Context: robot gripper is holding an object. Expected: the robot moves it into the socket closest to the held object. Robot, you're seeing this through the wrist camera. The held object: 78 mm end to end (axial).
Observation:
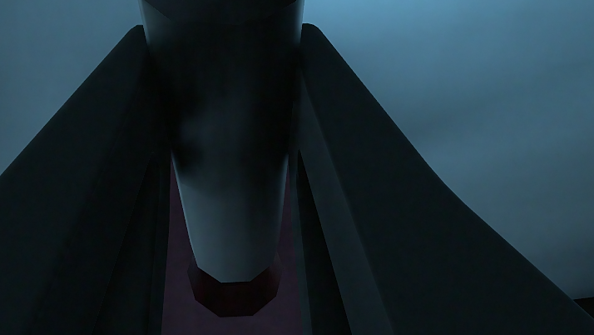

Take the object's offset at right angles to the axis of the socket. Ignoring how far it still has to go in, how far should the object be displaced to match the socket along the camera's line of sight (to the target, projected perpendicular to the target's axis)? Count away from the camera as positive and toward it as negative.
+3.3 mm
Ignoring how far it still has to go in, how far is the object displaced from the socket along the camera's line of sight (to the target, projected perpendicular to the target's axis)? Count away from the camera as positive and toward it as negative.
-3.3 mm
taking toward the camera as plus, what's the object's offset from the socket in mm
+3.3 mm
